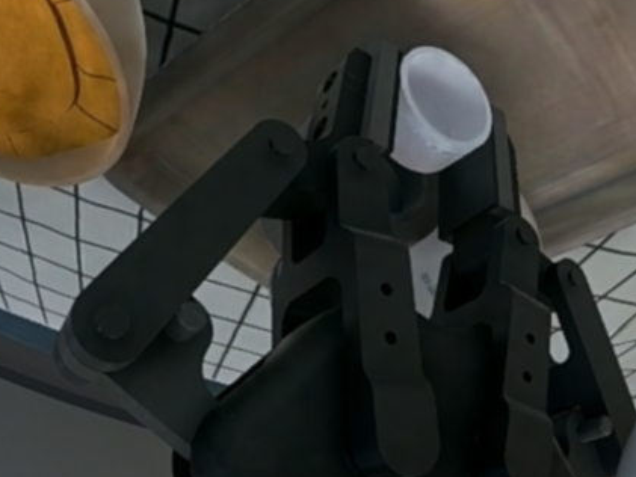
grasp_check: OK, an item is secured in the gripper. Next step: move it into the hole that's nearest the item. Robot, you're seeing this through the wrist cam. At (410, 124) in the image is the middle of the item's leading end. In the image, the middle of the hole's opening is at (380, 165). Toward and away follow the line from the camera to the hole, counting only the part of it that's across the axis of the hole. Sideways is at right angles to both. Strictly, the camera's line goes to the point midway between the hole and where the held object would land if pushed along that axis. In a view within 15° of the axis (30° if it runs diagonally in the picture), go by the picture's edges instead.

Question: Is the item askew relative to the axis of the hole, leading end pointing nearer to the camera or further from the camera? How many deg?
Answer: Further, 6 degrees
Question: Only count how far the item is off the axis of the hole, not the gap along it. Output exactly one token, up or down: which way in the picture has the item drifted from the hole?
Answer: up
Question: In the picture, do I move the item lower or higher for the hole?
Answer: Move it lower in the picture.
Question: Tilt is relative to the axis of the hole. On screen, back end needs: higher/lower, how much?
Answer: Higher, 4°
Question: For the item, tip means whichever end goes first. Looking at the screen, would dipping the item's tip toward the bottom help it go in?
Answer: Yes
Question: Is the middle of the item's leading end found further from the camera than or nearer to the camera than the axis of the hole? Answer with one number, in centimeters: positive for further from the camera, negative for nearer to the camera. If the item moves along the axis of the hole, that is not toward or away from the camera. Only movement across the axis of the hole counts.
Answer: 0.21
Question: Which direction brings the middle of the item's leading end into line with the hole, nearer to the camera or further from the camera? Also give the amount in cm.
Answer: Nearer, 0.21 cm
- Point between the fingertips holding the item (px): (421, 109)
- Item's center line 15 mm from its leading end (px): (444, 98)
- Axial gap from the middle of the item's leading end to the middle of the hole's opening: 1.65 cm
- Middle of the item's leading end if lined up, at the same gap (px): (414, 135)
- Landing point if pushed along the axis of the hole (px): (377, 155)
